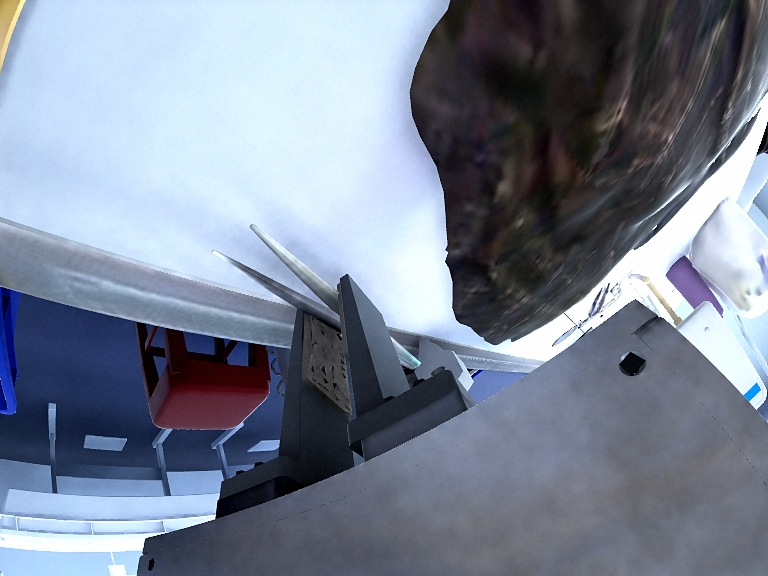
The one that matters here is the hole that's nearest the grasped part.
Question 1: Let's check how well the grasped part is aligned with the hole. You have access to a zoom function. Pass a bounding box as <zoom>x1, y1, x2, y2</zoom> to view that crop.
<zoom>370, 320, 470, 420</zoom>
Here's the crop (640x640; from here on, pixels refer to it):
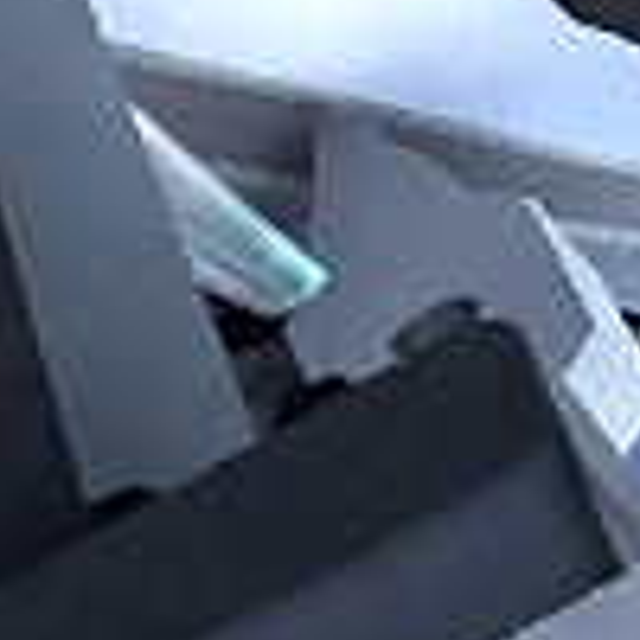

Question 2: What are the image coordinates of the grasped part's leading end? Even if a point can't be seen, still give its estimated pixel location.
(294, 296)

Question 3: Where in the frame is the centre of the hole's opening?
(435, 327)

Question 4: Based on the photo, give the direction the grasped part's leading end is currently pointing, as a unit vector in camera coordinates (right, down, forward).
[0.45, 0.43, 0.79]

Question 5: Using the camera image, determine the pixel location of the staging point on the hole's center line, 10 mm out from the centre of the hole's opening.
(410, 308)

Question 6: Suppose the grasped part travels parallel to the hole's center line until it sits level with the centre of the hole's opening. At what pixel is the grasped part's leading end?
(365, 343)

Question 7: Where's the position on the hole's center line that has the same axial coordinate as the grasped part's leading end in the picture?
(371, 278)

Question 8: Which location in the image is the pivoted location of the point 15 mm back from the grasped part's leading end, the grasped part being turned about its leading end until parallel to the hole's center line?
(243, 261)

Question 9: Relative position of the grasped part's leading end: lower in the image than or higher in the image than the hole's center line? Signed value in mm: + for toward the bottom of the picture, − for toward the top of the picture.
0.9
